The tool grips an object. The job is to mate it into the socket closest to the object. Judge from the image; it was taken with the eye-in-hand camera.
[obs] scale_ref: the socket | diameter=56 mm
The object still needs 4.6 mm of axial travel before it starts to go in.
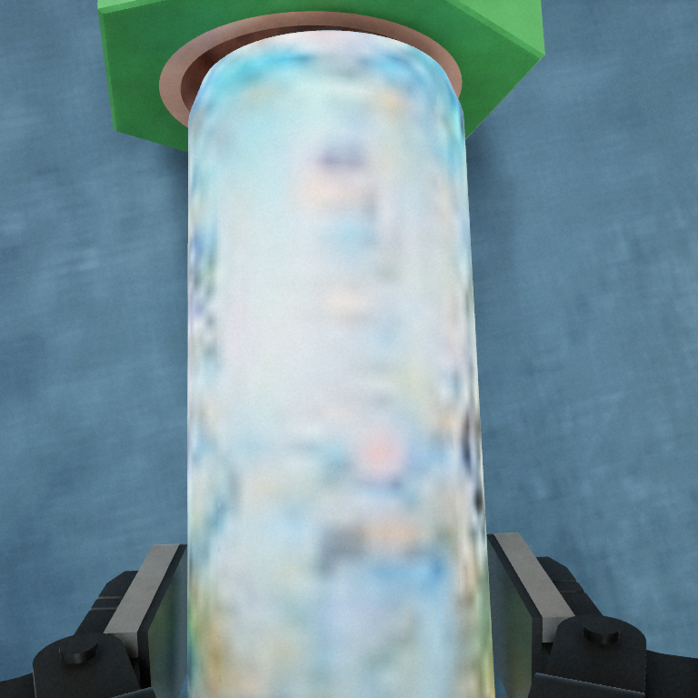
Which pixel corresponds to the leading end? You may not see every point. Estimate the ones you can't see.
[326, 97]
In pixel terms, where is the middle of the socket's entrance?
[312, 97]
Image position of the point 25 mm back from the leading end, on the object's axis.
[329, 214]
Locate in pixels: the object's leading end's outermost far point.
[326, 148]
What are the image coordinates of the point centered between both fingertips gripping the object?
[338, 590]
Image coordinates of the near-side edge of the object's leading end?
[325, 27]
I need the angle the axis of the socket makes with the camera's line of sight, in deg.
63
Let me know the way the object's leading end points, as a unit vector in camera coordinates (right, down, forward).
[-0.03, -0.99, 0.15]
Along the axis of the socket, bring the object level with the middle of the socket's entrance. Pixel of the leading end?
[325, 76]
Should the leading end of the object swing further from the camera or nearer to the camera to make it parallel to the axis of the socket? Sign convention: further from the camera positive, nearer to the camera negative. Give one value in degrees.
0
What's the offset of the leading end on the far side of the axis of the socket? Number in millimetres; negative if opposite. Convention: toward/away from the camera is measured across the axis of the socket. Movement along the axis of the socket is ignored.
-9.2
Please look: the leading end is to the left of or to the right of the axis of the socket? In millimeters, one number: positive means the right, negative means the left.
3.0
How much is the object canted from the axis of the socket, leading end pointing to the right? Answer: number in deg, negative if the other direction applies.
0
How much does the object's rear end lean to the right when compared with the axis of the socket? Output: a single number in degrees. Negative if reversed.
0
